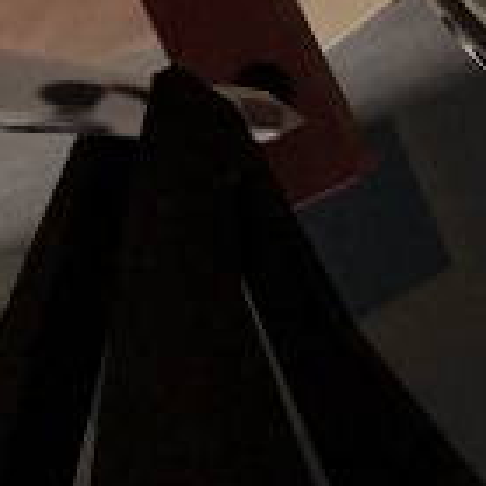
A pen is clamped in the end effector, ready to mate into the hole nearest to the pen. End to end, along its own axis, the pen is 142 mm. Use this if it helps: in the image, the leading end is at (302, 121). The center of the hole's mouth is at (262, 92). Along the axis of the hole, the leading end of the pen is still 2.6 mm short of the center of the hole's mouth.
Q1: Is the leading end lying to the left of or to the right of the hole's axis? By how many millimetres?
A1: Right, 7 mm

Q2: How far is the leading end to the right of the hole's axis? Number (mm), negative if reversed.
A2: 7

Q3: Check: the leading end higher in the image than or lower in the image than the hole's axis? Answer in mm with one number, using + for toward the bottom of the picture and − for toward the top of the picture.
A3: 5

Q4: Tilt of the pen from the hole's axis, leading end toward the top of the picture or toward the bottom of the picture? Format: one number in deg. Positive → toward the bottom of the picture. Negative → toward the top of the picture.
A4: 2

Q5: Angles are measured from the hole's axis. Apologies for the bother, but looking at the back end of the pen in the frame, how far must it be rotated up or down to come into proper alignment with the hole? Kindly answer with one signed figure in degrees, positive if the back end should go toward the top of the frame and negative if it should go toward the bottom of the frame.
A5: -2°

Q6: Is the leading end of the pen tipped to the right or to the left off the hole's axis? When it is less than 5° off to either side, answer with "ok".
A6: Right

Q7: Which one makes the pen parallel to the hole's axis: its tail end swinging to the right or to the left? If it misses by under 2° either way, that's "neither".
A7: Right

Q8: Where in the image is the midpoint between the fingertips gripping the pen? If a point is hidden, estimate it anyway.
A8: (163, 102)

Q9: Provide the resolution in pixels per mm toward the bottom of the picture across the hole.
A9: 5.9

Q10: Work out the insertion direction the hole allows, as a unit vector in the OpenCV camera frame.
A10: [0.18, 0.10, 0.98]

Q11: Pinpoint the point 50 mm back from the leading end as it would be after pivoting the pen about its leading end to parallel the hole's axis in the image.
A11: (237, 119)

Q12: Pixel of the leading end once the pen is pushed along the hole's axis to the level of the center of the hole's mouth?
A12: (304, 121)

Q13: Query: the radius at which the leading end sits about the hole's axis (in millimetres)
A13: 9 mm
